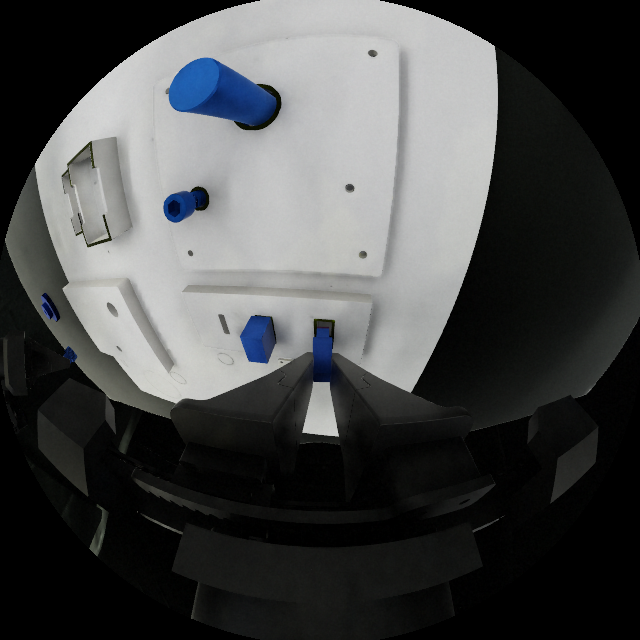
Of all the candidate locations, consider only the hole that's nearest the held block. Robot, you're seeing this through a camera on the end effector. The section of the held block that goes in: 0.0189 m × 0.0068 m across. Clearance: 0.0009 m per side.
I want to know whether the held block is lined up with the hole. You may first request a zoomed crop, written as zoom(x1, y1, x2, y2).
zoom(290, 290, 390, 390)
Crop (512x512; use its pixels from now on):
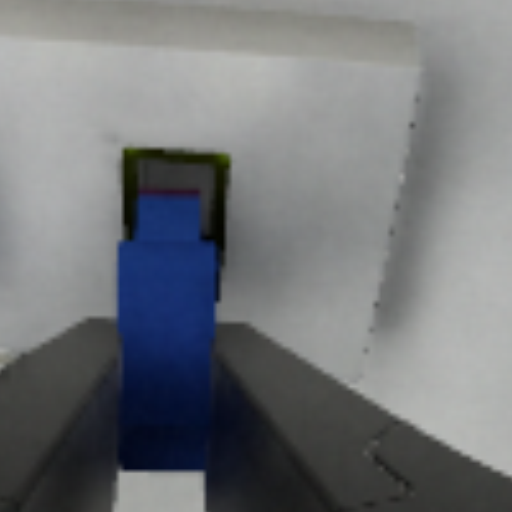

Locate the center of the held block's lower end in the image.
[168, 243]

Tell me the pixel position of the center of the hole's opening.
[173, 230]

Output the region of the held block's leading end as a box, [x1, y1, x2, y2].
[138, 186, 201, 294]

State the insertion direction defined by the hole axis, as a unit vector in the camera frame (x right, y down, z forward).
[0.12, -0.64, 0.76]

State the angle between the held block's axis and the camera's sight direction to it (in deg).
50.1

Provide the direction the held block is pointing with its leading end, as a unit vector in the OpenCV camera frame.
[0.03, -0.71, 0.70]

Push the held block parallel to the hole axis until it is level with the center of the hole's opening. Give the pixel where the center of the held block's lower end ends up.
[170, 229]

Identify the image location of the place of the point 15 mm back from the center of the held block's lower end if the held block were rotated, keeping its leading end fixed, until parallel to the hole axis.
[152, 345]

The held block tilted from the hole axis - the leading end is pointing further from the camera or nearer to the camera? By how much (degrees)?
4.8° nearer

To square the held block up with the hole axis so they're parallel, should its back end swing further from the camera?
No

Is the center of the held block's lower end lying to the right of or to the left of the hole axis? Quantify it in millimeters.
0.4 mm left

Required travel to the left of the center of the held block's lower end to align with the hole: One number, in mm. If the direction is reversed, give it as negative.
-0.4

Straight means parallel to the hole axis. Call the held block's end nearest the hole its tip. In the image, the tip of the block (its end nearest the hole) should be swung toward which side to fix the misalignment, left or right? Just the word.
right

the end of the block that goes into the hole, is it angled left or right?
left
